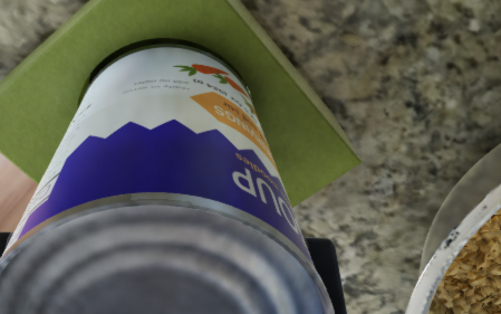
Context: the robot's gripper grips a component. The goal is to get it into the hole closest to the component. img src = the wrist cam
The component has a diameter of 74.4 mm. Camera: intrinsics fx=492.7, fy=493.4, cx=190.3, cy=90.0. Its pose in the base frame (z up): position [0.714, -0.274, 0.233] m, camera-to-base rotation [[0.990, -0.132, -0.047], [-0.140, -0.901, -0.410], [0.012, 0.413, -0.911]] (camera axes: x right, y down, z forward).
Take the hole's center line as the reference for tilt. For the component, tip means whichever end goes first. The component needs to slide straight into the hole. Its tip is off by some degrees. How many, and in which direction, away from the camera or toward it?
4.7 degrees, away from the camera.
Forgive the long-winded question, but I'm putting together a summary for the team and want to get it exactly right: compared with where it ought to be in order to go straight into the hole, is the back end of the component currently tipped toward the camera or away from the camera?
Toward
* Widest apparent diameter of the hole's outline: 178 px
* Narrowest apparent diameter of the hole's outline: 157 px
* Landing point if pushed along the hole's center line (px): (168, 124)
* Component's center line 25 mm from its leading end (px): (166, 159)
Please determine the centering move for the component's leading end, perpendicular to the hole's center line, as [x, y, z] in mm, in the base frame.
[-0.9, 0.9, 0.0]
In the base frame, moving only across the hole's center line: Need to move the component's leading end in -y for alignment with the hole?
No
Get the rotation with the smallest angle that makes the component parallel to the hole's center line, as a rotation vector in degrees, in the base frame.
[5, -1, 0]
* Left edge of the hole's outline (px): (76, 117)
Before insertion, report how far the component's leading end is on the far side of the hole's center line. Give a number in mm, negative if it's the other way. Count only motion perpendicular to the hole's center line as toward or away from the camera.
+1
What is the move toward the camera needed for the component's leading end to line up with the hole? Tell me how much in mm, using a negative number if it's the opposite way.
+1
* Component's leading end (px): (167, 130)
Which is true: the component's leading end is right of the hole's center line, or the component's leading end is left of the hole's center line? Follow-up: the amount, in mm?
1 mm right
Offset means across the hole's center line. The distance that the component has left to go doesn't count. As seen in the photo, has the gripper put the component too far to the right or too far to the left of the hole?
It has put it too far to the right.
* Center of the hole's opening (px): (165, 122)
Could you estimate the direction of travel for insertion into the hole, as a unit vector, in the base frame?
[0.00, 0.00, -1.00]
